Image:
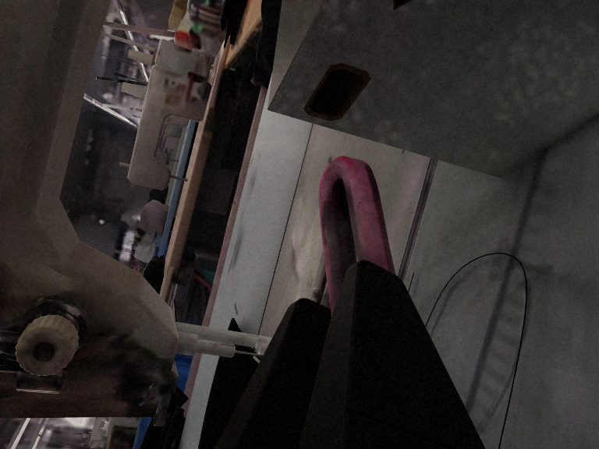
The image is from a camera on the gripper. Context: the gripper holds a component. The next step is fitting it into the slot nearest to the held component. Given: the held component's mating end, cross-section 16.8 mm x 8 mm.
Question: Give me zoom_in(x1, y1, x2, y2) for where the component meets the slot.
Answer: zoom_in(230, 20, 490, 280)
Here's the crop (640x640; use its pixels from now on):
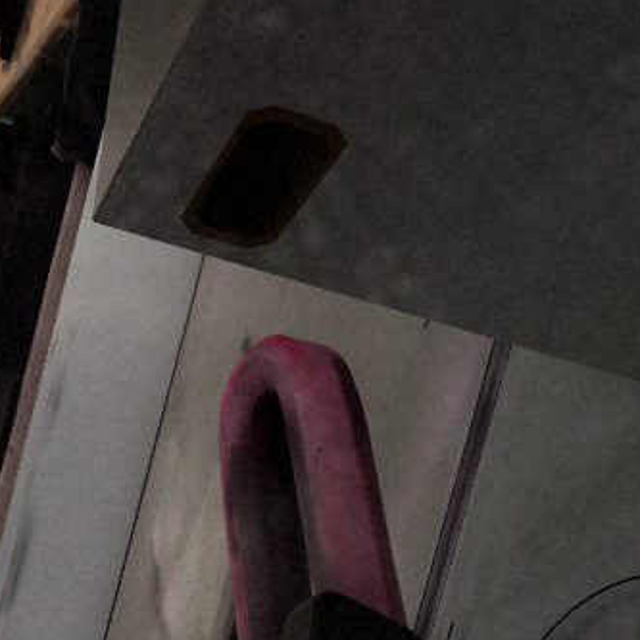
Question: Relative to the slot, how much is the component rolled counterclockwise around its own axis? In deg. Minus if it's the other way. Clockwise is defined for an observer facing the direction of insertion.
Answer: -10
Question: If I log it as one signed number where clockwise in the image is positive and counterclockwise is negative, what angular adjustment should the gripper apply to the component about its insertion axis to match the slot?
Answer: -10°
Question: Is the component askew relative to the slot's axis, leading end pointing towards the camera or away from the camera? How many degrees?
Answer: 0°
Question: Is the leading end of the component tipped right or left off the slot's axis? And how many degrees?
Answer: Left, 11°
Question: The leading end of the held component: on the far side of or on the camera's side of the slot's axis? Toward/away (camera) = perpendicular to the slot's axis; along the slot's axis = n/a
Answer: Far side
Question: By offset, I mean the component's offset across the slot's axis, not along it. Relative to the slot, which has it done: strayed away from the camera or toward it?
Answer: away
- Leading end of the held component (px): [274, 349]
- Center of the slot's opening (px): [260, 183]
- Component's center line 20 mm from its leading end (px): [306, 533]
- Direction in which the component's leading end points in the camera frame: [-0.11, -0.90, 0.43]
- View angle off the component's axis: 58°
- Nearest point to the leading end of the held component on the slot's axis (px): [251, 317]
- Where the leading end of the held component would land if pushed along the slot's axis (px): [281, 217]
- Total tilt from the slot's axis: 11°
